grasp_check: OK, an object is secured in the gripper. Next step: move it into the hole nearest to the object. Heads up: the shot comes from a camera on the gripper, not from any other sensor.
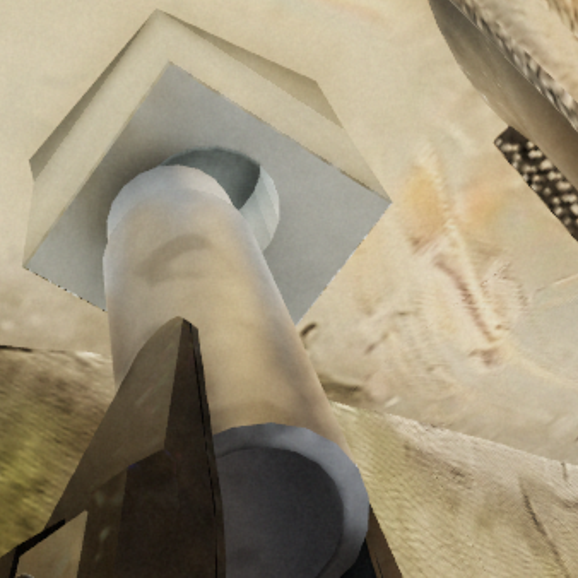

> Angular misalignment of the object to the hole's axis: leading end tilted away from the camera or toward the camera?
Away
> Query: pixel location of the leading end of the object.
[170, 224]
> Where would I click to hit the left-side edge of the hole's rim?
[133, 230]
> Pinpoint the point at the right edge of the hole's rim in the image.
[279, 199]
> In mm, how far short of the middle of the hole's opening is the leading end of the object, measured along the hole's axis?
3 mm
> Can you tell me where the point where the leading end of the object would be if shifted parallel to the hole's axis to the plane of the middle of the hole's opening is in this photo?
[169, 217]
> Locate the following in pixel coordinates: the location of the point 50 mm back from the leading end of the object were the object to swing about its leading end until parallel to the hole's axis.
[197, 393]
